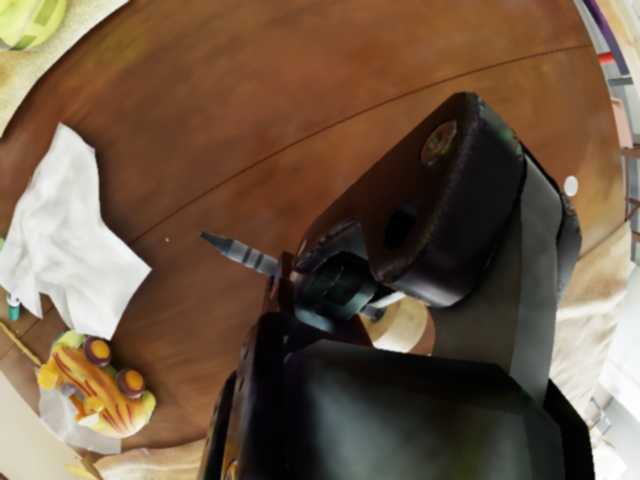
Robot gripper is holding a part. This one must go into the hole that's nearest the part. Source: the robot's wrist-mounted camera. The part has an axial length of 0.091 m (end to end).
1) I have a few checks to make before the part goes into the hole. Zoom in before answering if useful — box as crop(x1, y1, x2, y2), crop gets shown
crop(330, 250, 430, 350)
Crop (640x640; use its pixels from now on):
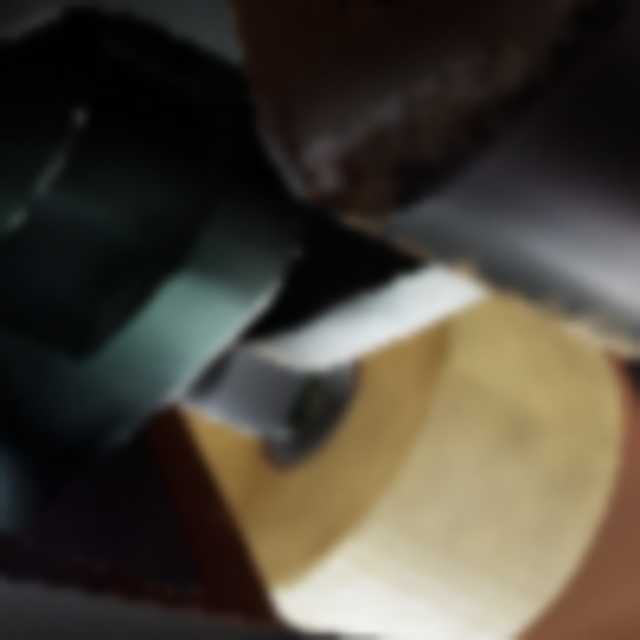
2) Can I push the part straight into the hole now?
No. Swing the part's back end 6° up in the image, pivoting on its leading end. Shift the part 3 mm farther from the camera. Then slide it straight in.
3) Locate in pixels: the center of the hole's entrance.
(309, 403)
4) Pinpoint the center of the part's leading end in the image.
(296, 398)
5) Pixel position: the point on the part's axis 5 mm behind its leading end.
(245, 377)
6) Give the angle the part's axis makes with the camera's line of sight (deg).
59°
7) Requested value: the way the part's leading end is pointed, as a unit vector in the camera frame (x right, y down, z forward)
[0.87, 0.43, 0.24]
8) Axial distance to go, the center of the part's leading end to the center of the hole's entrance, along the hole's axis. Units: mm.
3 mm
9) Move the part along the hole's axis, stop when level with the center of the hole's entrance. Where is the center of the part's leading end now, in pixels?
(324, 414)
